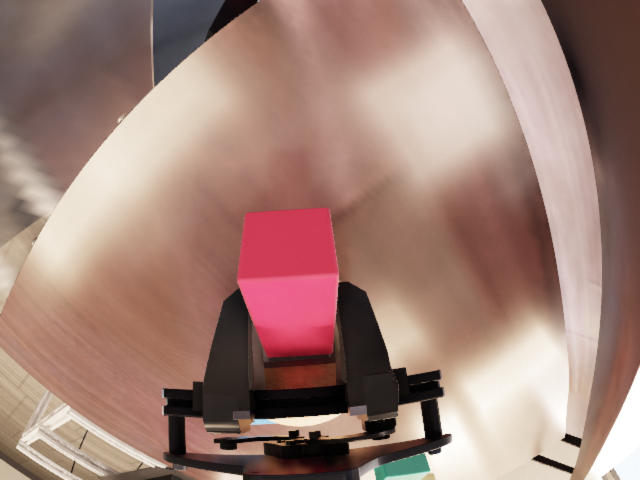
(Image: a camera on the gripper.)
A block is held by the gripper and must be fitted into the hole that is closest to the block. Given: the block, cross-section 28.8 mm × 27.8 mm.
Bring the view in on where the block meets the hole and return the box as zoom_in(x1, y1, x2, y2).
zoom_in(170, 140, 420, 390)
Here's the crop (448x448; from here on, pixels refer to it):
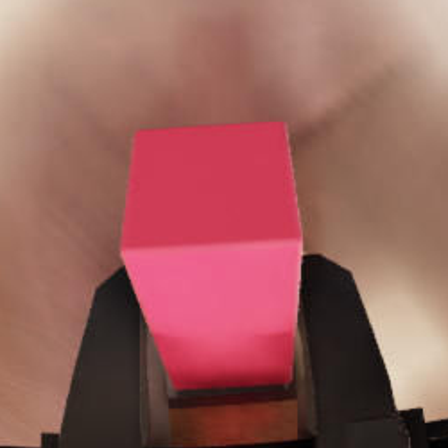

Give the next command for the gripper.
Swing the block's back end 5° away from the camera, pivoting on its leading end. Shift the block 2 mm left and 1 mm away from the camera. Then guide it straight in.

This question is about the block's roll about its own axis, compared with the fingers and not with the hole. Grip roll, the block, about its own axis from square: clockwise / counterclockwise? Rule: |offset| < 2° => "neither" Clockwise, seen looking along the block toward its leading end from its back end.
neither

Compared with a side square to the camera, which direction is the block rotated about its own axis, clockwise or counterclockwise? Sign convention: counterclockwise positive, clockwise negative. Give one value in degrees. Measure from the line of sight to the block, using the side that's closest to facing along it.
-5
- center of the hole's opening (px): (223, 343)
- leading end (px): (230, 338)
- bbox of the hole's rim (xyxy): [165, 292, 288, 398]
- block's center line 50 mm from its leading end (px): (213, 217)
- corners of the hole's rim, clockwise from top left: (166, 302), (276, 292), (288, 389), (165, 398)
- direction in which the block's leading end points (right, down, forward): [0.00, 0.67, 0.75]
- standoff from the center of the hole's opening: 3 mm
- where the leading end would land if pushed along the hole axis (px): (231, 344)
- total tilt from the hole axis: 5°
